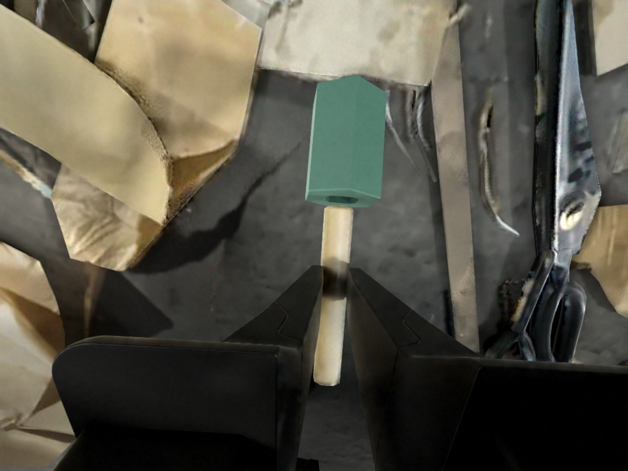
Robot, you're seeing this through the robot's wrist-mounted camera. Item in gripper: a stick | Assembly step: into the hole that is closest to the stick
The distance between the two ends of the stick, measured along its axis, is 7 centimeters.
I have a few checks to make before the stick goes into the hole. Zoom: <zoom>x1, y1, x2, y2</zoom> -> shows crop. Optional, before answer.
<zoom>260, 180, 410, 330</zoom>
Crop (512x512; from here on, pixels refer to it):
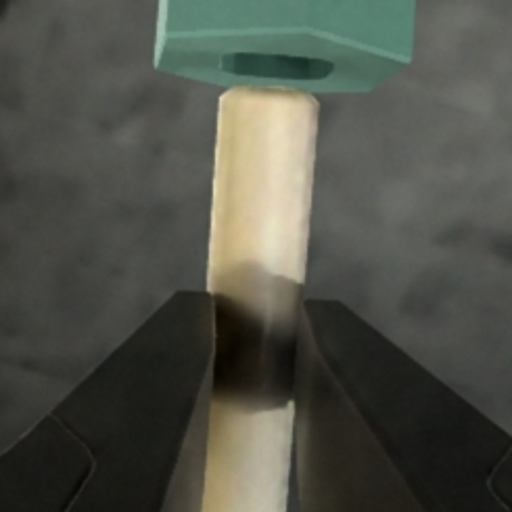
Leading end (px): x=270, y=87
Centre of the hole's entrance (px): x=275, y=67
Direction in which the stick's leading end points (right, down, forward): [0.06, -0.99, -0.16]
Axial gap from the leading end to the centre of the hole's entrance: 3.9 mm
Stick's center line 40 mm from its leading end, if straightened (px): x=242, y=468
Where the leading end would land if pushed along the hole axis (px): x=272, y=52
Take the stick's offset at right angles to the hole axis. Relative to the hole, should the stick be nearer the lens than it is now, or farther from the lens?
Farther
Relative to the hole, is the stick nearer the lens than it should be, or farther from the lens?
Nearer
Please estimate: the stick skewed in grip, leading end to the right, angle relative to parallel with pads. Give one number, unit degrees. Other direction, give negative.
0
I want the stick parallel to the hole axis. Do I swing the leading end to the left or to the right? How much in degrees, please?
0°
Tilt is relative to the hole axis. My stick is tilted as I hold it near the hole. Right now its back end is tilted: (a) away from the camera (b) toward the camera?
a
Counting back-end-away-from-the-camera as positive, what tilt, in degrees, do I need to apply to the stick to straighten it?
-16 degrees
